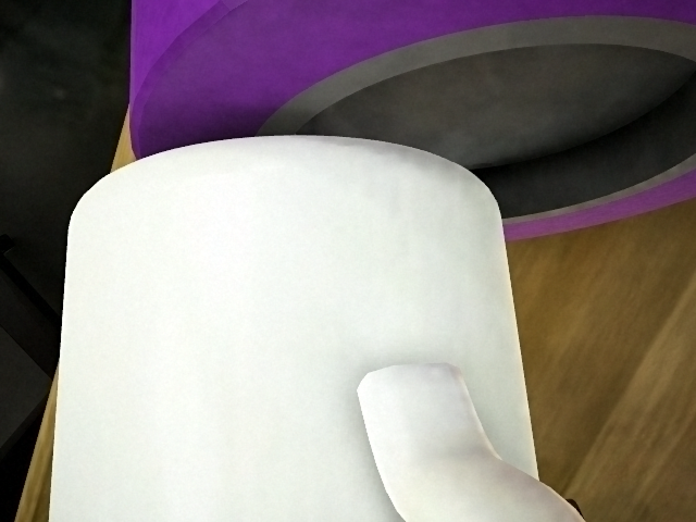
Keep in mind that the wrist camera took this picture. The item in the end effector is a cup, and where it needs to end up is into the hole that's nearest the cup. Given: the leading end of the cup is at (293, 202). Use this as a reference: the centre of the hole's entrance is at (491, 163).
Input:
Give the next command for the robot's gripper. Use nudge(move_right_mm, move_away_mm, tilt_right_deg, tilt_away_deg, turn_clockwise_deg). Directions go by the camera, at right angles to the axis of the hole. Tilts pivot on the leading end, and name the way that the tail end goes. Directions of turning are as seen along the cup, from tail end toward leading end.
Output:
nudge(33.1, -0.5, 0, -1, 0)
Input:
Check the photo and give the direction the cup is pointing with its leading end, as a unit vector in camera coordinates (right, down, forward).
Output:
[-0.06, -0.98, 0.21]
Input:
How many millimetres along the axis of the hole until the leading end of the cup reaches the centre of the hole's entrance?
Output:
3.1 mm
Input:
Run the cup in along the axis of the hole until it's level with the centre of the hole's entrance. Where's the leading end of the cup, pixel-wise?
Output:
(292, 185)
